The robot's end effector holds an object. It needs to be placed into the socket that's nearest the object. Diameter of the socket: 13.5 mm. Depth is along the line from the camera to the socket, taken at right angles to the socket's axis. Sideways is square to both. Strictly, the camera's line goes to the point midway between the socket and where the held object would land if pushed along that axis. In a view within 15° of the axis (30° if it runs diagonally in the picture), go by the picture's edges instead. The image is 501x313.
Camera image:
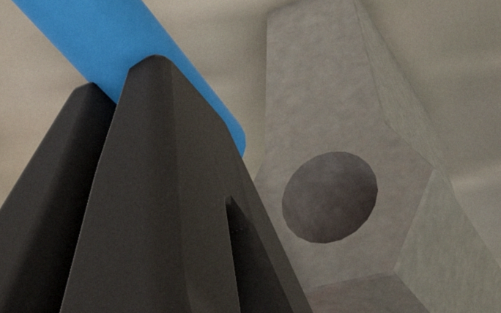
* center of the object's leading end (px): x=211, y=153
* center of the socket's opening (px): x=328, y=196
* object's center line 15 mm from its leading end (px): x=152, y=85
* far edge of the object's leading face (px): x=191, y=130
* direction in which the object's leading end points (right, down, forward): [0.46, 0.54, 0.71]
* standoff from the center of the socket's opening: 20.7 mm
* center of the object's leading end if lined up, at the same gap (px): x=258, y=115
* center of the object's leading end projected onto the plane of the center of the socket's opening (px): x=286, y=228
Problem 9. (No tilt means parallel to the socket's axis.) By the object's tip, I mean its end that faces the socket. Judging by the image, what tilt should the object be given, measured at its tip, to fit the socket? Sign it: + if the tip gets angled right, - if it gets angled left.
3.0°
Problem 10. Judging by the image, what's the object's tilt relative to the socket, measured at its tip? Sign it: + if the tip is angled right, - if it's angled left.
-3.0°
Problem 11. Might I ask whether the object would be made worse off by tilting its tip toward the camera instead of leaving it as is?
No
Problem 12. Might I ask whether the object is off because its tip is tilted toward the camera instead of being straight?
No
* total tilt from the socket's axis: 5.6°
